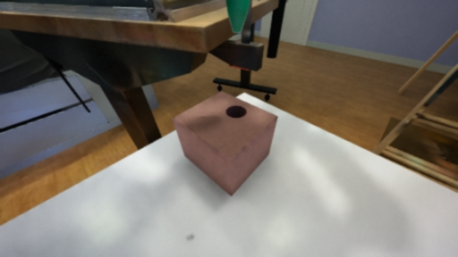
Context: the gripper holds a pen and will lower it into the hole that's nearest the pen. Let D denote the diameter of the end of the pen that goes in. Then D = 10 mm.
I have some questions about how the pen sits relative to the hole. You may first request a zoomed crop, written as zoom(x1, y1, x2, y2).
zoom(110, 0, 320, 210)
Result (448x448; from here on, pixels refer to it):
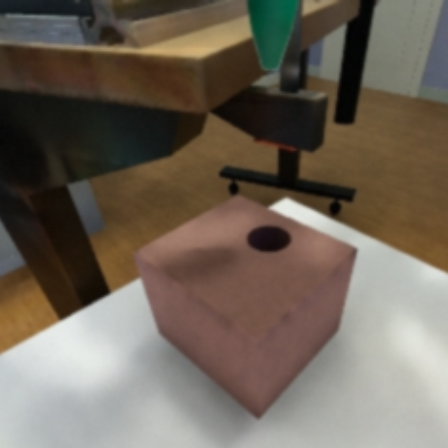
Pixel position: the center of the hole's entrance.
(268, 238)
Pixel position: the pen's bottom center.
(270, 69)
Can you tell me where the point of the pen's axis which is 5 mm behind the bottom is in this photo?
(271, 36)
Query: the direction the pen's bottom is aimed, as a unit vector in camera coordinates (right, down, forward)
[0.00, 0.81, 0.58]
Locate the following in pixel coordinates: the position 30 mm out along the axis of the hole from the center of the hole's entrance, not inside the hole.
(270, 104)
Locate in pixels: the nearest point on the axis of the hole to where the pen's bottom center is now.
(271, 75)
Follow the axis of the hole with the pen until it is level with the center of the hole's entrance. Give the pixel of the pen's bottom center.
(268, 228)
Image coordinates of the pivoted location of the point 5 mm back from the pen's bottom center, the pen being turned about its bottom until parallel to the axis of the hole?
(270, 36)
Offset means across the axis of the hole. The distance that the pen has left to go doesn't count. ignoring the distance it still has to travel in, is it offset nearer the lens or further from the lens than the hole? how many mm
further from the lens, 4.0 mm
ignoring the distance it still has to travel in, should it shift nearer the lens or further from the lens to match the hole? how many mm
nearer the lens, 4.0 mm
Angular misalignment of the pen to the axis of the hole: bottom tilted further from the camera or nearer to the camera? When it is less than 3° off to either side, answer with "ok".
nearer
